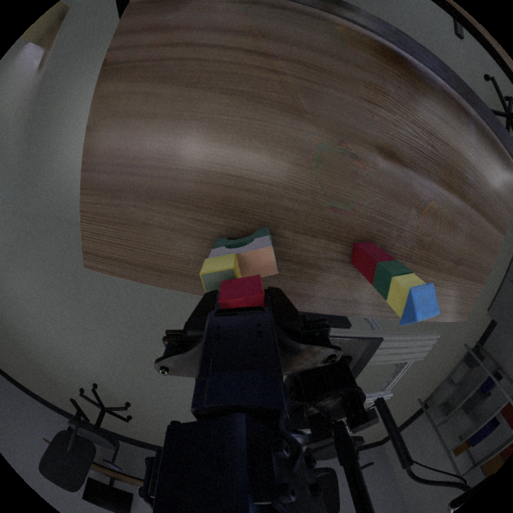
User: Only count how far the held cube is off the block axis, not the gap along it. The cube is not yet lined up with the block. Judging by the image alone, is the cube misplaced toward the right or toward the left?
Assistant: Toward the right
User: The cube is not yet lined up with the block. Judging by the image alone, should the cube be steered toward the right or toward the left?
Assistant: Toward the left
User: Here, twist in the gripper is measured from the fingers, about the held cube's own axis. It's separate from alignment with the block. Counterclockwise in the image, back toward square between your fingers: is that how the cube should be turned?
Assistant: No
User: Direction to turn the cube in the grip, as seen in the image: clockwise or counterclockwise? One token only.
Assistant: clockwise
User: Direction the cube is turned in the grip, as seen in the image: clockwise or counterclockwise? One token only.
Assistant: counterclockwise
